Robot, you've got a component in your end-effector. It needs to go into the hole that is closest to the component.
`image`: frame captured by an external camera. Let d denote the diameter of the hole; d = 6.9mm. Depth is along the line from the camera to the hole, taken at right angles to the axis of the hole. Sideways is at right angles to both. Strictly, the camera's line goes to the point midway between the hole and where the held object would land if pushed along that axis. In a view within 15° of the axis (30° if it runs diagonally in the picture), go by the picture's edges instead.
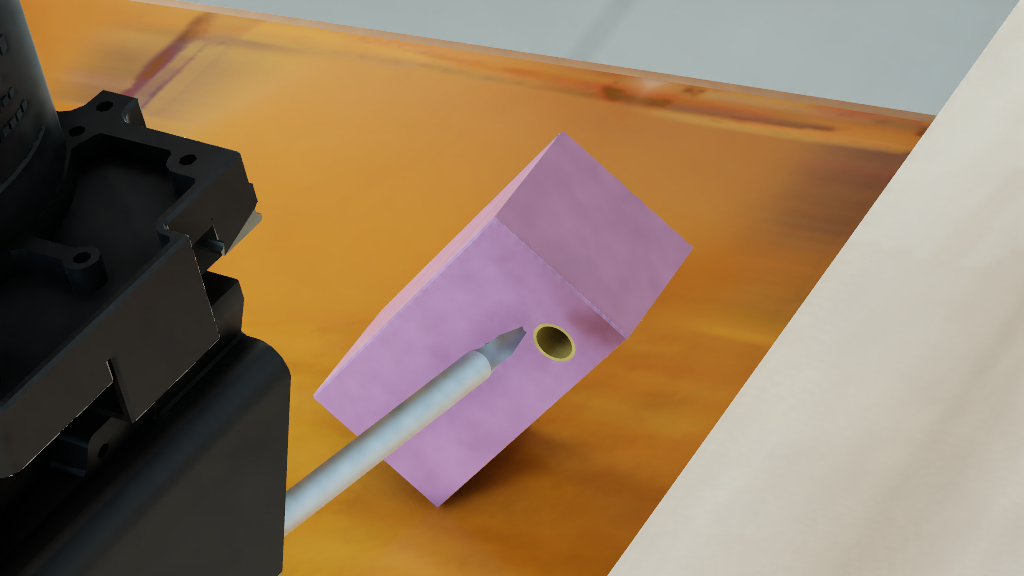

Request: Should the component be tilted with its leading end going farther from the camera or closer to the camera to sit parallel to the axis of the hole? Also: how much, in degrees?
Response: 1° closer

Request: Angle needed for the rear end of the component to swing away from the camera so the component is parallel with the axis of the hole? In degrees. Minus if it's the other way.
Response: 1

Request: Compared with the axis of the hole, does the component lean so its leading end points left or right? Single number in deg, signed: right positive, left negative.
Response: 11

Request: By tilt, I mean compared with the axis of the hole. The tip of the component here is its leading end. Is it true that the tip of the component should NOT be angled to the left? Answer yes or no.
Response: no

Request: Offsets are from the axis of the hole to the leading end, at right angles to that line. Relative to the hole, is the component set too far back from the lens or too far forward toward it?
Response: Too far forward toward the lens, 6.2 mm.
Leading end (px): x=522, y=330
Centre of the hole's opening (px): x=554, y=342
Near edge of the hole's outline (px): x=562, y=331
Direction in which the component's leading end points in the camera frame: [0.58, -0.44, 0.68]
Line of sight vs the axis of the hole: 47°
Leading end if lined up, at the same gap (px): x=533, y=369
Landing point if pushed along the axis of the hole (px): x=543, y=303
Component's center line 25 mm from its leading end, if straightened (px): x=455, y=418
